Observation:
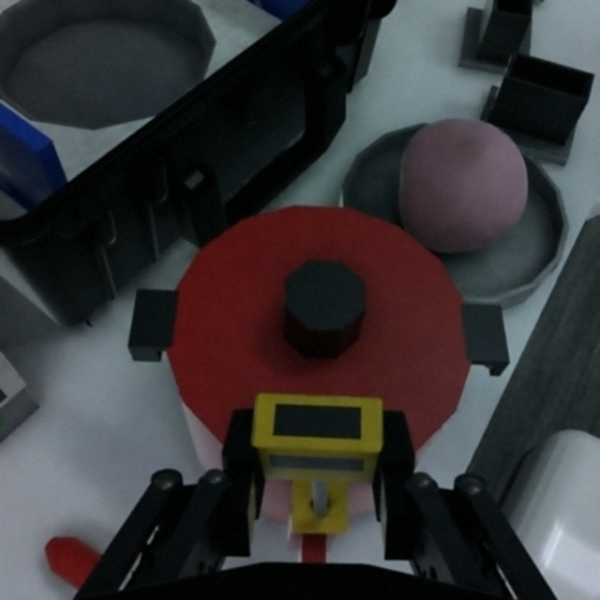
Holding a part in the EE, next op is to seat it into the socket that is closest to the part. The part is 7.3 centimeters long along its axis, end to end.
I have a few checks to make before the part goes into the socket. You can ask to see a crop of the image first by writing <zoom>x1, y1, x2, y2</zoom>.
<zoom>250, 490, 350, 590</zoom>
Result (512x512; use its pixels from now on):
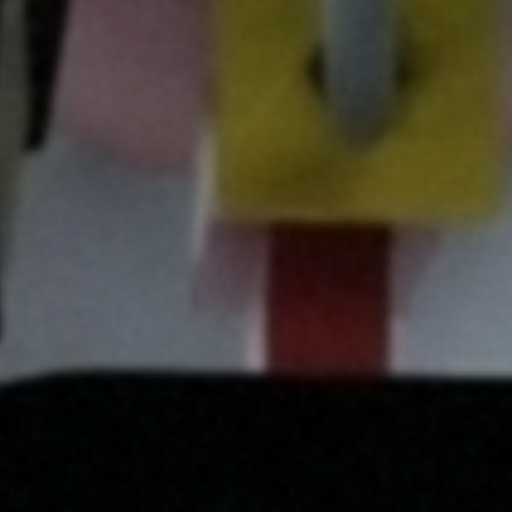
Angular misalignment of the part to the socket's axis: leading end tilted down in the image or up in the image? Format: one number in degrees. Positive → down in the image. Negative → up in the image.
+4
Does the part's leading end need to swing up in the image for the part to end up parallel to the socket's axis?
Yes
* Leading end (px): [362, 138]
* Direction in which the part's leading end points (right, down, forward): [0.04, 0.57, 0.82]
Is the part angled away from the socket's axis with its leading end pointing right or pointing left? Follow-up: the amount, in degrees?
5 degrees right
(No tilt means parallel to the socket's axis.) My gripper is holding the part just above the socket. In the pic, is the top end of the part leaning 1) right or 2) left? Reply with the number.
2
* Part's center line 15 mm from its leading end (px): [360, 61]
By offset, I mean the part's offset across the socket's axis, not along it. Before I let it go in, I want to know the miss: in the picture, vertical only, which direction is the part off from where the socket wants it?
Down
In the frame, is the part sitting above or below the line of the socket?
Below
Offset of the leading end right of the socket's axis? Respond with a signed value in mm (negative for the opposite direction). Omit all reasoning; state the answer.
0
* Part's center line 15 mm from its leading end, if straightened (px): [381, 80]
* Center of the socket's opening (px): [359, 66]
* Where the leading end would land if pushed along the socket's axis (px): [360, 144]
